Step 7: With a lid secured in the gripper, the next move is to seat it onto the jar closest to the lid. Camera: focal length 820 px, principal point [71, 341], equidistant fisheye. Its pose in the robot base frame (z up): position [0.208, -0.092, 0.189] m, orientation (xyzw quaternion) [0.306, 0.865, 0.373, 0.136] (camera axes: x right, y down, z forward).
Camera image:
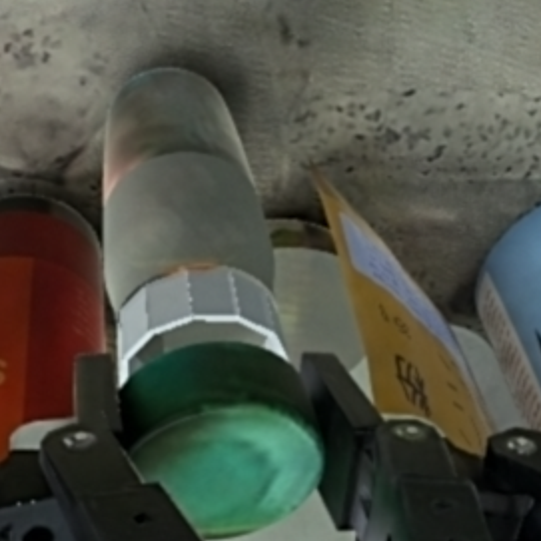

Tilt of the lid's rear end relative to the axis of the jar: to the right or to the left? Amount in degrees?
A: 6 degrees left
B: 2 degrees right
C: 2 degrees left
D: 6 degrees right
B

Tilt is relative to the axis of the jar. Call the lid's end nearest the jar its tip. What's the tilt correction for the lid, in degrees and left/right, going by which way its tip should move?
2° right

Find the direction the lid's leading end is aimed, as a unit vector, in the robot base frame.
[0.09, 0.08, -0.99]

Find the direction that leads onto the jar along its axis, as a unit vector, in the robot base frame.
[0.00, 0.00, -1.00]

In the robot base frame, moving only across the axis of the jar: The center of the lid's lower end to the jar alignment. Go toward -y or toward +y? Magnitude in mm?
+y, 0.6 mm

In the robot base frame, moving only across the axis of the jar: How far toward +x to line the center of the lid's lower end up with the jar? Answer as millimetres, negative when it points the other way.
+0.1

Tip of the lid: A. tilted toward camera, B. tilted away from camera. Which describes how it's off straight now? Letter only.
B

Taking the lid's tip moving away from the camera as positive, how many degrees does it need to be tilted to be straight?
-6°

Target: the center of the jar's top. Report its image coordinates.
[203, 374]

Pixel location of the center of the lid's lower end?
[208, 416]

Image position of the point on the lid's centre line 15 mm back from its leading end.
[217, 471]

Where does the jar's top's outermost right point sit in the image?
[288, 363]

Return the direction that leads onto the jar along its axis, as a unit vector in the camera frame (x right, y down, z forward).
[0.01, -0.73, 0.68]

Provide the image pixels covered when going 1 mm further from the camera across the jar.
3.0

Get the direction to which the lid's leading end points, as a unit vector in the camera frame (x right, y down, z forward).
[-0.01, -0.65, 0.76]

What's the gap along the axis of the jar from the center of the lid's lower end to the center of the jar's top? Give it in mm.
11.6 mm

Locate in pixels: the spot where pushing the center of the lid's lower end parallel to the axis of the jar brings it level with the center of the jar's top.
[202, 373]

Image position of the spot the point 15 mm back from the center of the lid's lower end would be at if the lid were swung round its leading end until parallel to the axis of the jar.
[215, 477]
